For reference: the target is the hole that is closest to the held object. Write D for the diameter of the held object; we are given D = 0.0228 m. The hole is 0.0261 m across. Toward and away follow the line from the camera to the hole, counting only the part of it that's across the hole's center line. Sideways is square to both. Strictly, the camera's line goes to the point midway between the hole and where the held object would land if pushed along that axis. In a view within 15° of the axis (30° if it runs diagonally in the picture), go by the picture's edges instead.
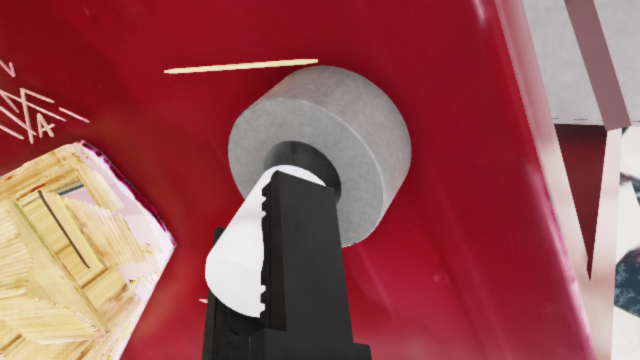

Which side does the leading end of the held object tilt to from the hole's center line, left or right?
left
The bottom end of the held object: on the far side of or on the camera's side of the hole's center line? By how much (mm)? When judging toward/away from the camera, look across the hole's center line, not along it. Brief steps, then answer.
Leading end at (296, 199), hole at (301, 179)
Gap along the axis ≈ 12.9 mm
Pushed straight in, it lands at (316, 174)
Its miss has a component of 14.0 px towards the camera
Scale that way ≈ 2.51 px/mm
Offset = 14.0 / 2.51 = 5.6 mm
Answer: camera's side, 5.6 mm
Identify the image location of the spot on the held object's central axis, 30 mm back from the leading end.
(246, 282)
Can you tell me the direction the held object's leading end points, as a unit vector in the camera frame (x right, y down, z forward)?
[0.35, -0.60, 0.72]
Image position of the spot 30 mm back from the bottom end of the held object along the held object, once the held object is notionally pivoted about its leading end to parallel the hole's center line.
(235, 272)
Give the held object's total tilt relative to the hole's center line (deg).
6 deg
